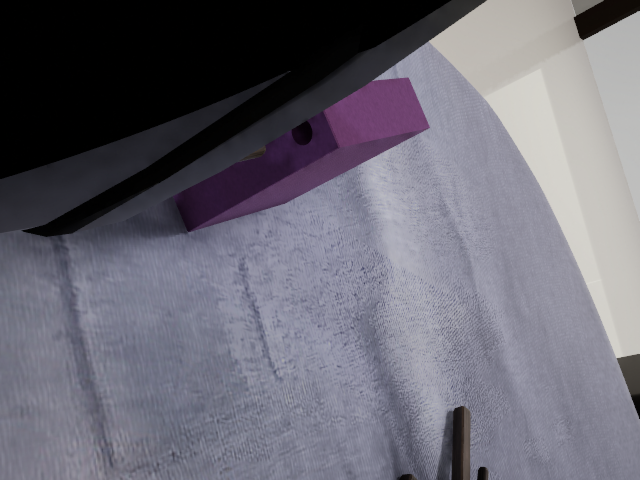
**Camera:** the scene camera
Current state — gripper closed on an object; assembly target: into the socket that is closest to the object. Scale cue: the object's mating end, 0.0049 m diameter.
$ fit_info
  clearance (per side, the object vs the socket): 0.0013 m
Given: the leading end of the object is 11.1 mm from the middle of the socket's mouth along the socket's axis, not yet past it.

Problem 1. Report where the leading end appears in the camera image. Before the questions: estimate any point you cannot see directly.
(261, 148)
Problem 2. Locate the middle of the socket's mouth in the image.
(301, 132)
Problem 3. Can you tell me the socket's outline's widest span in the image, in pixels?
27 px
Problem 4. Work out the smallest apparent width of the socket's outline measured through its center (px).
21 px
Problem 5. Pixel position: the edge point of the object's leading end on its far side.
(256, 148)
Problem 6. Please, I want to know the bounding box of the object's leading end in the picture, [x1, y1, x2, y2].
[256, 139, 267, 156]
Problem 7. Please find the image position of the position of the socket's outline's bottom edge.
(304, 145)
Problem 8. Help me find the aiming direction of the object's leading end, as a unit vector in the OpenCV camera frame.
[0.68, -0.25, 0.69]
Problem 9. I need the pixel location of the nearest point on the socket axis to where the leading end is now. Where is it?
(276, 136)
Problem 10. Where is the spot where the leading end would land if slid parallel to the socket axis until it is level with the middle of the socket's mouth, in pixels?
(287, 143)
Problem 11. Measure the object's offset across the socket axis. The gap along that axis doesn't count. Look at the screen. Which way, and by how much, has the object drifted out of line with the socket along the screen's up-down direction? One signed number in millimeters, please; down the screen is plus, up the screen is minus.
+2 mm
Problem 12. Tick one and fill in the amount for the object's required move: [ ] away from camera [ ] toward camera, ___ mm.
Toward camera, 6 mm
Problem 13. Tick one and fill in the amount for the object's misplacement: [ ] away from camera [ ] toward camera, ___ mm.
Away from camera, 6 mm
